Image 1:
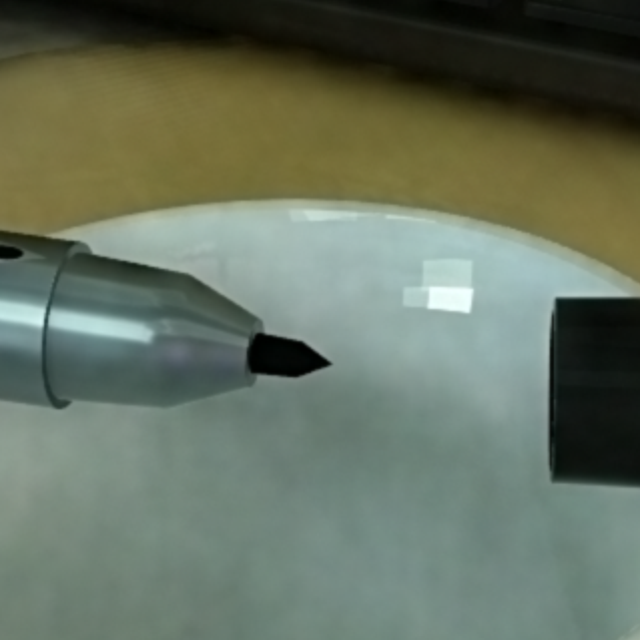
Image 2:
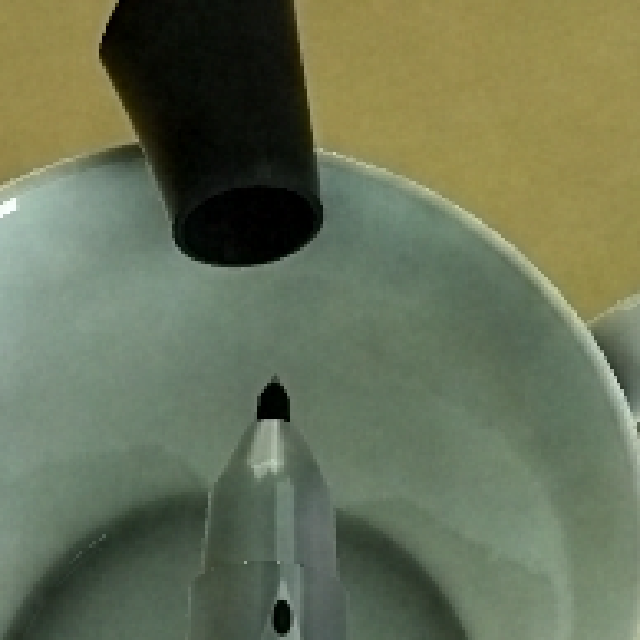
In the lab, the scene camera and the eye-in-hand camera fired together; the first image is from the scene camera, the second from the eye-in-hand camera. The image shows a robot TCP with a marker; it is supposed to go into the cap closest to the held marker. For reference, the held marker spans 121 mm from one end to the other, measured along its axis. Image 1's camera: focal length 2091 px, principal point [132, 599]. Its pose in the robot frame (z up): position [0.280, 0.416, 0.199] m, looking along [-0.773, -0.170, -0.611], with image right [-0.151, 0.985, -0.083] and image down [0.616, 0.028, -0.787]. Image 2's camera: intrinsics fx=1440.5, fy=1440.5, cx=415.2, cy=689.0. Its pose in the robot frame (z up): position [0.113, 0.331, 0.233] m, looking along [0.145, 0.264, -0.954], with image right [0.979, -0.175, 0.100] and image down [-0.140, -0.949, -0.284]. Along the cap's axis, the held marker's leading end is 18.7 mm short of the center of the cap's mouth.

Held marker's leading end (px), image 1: [333, 364]
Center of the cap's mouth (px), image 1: [552, 391]
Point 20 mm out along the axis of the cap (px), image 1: [318, 391]
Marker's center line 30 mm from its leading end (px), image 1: [9, 317]
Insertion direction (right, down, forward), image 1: [0.98, 0.02, -0.18]
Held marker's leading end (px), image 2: [275, 373]
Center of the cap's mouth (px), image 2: [249, 226]
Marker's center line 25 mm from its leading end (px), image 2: [268, 603]
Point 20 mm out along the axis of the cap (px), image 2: [277, 397]
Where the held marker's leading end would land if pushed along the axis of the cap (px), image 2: [248, 210]
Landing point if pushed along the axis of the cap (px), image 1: [553, 364]

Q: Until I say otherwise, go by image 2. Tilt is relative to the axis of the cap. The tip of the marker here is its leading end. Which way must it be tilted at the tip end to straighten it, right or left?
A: left

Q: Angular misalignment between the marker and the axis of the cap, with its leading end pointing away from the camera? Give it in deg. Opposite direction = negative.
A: 4

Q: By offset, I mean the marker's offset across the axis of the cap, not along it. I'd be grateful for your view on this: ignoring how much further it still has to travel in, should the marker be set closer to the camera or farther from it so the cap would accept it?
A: farther

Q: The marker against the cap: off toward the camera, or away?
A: toward the camera
